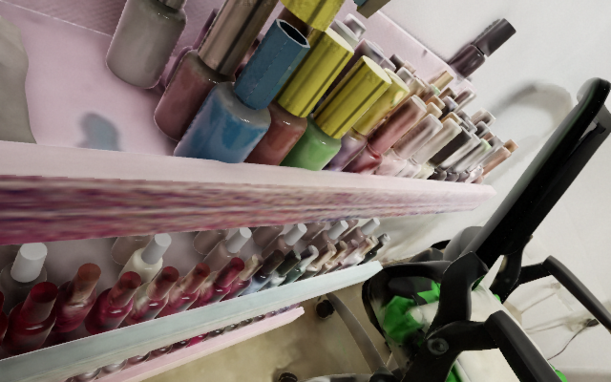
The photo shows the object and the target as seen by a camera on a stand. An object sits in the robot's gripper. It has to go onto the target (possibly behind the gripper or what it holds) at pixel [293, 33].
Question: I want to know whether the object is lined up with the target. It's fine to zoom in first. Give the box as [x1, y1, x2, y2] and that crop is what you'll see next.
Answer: [240, 0, 340, 100]
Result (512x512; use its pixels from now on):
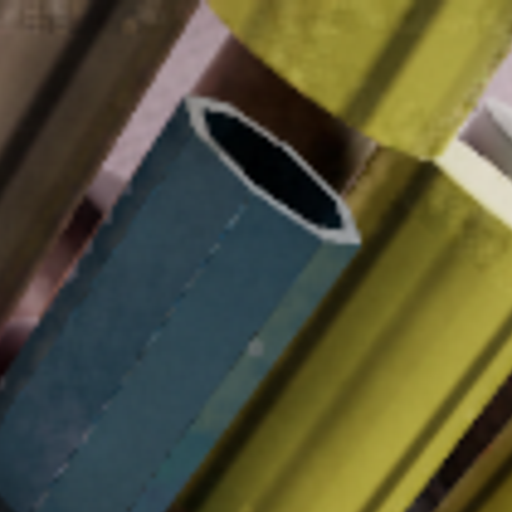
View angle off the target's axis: 75.9 degrees
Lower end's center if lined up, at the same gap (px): (341, 73)
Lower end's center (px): (318, 64)
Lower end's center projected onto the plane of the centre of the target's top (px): (251, 164)
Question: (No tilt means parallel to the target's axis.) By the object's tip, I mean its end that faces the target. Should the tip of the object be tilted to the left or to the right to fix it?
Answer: The tip should be tilted to the left.
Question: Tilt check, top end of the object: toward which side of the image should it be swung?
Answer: Right
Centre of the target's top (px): (274, 170)
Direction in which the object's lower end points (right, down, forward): [-0.55, 0.64, 0.53]
